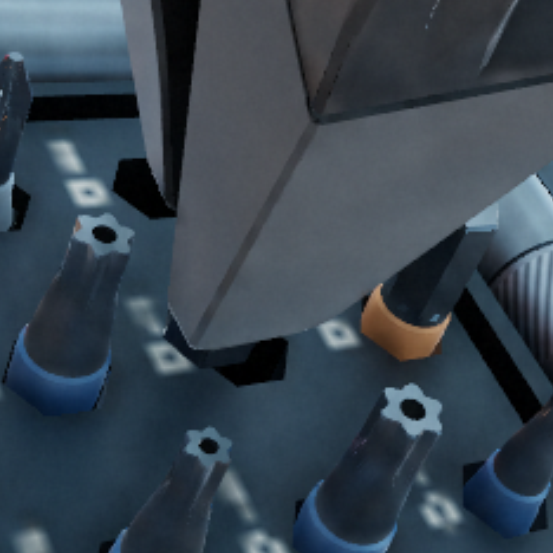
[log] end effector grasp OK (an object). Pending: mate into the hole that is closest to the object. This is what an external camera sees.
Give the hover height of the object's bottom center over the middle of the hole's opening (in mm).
3
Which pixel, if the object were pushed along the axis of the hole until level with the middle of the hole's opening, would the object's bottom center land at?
(194, 360)
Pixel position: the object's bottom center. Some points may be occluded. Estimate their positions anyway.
(204, 335)
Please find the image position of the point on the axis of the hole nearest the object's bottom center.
(254, 324)
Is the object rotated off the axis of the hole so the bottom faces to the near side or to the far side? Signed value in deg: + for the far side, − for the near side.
5
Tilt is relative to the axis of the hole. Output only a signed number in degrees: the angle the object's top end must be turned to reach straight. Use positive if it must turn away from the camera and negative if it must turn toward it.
5
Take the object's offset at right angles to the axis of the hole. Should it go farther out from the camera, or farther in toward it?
Farther out from the camera, 3 mm.
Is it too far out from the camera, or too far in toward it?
Too far in toward the camera, 3 mm.
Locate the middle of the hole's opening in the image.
(243, 349)
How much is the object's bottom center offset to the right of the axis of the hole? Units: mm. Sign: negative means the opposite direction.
-3
